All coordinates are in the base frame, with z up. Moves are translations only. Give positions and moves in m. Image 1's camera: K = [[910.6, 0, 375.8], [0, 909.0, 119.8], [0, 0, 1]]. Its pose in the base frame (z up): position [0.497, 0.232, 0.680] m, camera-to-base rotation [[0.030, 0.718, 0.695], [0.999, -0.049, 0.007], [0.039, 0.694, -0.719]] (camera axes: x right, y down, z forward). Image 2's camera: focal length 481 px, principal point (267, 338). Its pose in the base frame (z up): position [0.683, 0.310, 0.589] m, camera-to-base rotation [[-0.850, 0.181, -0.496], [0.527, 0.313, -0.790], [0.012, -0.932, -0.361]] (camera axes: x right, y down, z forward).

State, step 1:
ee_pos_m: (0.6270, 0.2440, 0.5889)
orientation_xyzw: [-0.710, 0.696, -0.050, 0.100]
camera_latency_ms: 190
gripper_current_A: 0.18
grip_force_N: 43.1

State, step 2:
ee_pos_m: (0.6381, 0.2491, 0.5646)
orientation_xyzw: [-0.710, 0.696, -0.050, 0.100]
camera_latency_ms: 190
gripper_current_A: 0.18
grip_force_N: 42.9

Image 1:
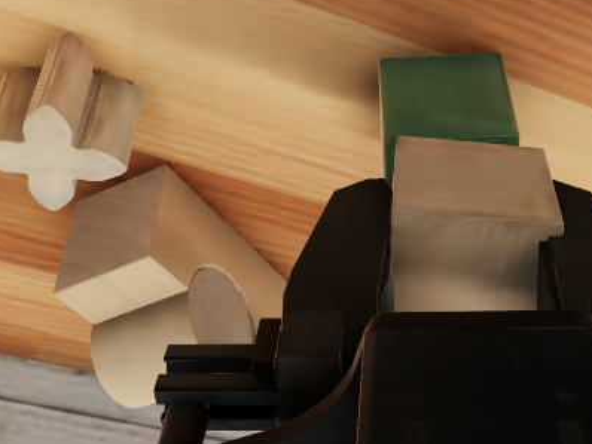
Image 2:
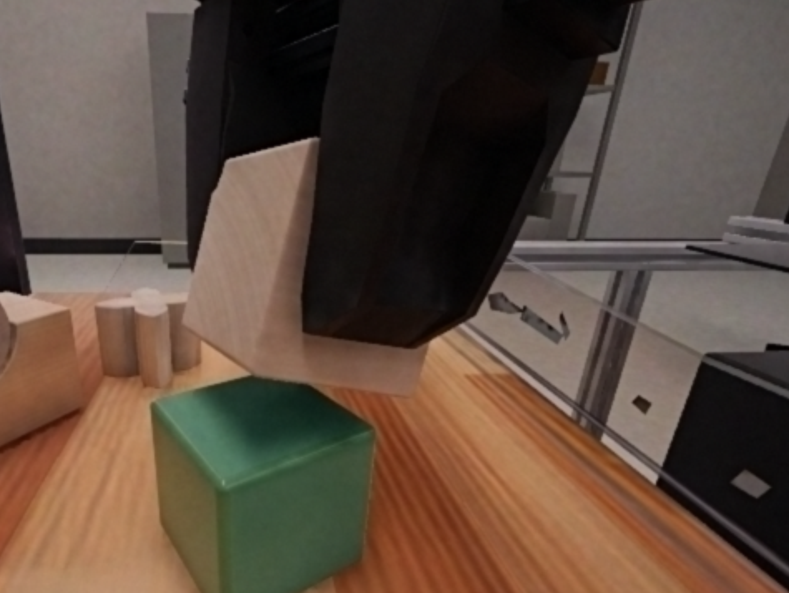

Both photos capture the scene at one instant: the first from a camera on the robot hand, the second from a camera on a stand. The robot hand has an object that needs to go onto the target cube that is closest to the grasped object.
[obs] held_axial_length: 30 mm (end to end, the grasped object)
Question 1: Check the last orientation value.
[-0.710, 0.696, -0.050, 0.100]
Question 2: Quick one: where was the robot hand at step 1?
(0.6270, 0.2440, 0.5889)
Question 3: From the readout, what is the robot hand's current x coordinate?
0.6381 m
